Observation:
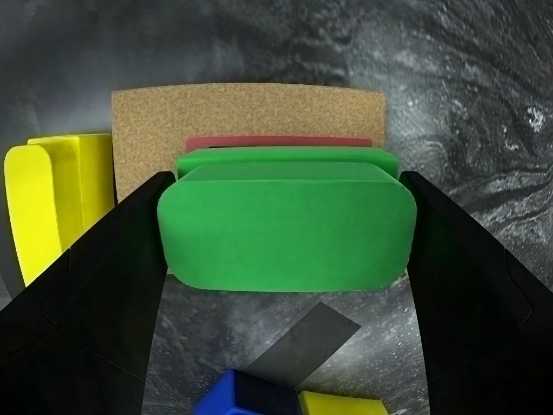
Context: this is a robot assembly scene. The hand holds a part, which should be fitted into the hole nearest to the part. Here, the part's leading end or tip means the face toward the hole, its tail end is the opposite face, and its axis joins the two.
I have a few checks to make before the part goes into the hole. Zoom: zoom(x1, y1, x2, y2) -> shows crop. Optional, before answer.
zoom(130, 10, 420, 300)
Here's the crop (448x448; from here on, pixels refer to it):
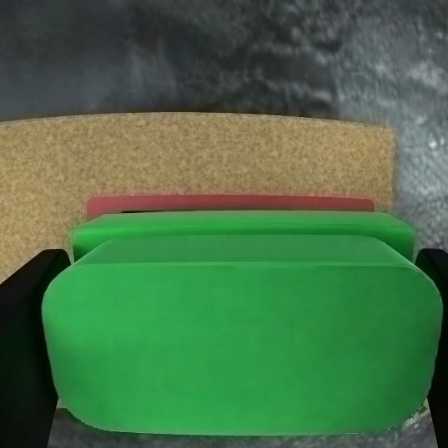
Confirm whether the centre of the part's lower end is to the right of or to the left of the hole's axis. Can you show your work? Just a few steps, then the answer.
Leading end at [243, 281], hole at [237, 269]
Gap along the axis ≈ 23.2 mm
Pushed straight in, it lands at [228, 262]
Its miss has a component of 8.9 px to the left
Scale that way ≈ 3.6 px/mm
Offset = 8.9 / 3.6 = 2.5 mm
Final answer: left
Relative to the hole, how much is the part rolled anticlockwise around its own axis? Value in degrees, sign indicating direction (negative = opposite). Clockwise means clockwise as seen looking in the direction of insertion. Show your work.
Across its leading end, its midline runs from [106, 282] to [382, 281]
Matched to the hole, that would run from [105, 278] to [382, 285]
So it's rolled about 2° anticlockwise
Final answer: 2
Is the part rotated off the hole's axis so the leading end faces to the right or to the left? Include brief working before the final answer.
Leading end at [243, 281]
30 mm back along its center line: [242, 335]
If it were straight, that would be at [278, 322]
The difference has a component of 35.1 px to the left
At about 6.13 px/mm, that's 35.1 / 6.13 = 5.7 mm
Its tail end leans asin(5.7 / 30) = 11° that way, so its leading end points to the right
Final answer: right
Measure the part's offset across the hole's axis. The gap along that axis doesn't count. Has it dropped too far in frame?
No
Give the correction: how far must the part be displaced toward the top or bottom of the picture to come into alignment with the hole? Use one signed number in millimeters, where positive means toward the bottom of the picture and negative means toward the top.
+2.1 mm
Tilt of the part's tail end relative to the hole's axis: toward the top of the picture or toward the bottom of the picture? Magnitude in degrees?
4° down
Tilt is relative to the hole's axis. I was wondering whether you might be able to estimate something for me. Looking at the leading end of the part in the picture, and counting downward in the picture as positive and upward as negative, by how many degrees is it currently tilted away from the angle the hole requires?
-4°
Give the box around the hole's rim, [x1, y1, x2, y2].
[115, 211, 349, 331]
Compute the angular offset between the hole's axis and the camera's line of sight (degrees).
15
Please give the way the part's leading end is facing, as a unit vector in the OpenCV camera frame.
[0.05, -0.34, 0.94]
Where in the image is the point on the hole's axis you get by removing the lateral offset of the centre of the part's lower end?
[254, 289]
